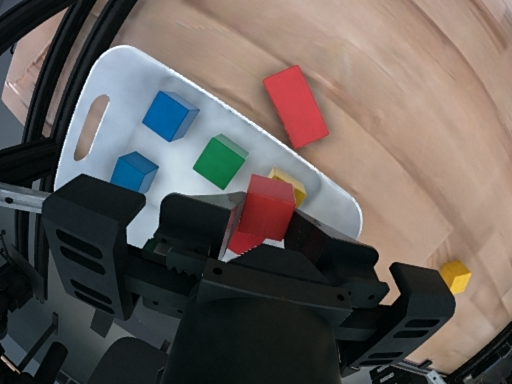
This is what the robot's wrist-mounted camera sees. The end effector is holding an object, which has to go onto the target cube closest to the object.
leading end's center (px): [266, 196]
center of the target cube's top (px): [280, 201]
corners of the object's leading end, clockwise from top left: [251, 172], [293, 183], [280, 218], [242, 209]
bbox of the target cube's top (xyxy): [253, 174, 307, 225]
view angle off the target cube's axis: 21°
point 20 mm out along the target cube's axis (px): [280, 211]
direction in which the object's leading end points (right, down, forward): [0.06, -0.44, 0.90]
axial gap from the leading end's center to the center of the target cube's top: 9.0 mm
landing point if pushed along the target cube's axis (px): [267, 192]
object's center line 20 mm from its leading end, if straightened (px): [265, 207]
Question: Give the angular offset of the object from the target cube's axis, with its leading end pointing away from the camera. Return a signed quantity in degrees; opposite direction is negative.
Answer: -7
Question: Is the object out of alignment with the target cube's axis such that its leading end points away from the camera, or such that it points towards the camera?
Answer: towards
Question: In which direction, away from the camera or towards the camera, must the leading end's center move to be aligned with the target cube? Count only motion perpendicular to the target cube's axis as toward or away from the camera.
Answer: away
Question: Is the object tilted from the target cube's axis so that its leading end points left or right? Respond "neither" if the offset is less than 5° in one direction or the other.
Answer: neither
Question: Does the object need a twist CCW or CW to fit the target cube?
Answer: It needs a 16° twist CW.
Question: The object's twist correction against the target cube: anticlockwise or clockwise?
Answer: The twist correction is clockwise.
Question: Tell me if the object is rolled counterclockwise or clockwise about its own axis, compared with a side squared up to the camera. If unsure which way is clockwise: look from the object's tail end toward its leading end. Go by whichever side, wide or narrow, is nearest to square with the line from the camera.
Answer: clockwise
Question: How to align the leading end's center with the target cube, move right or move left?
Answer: right
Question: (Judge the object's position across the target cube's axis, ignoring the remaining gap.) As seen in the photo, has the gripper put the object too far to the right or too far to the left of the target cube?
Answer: It has put it too far to the left.
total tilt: 7°
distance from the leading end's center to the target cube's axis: 12.0 mm
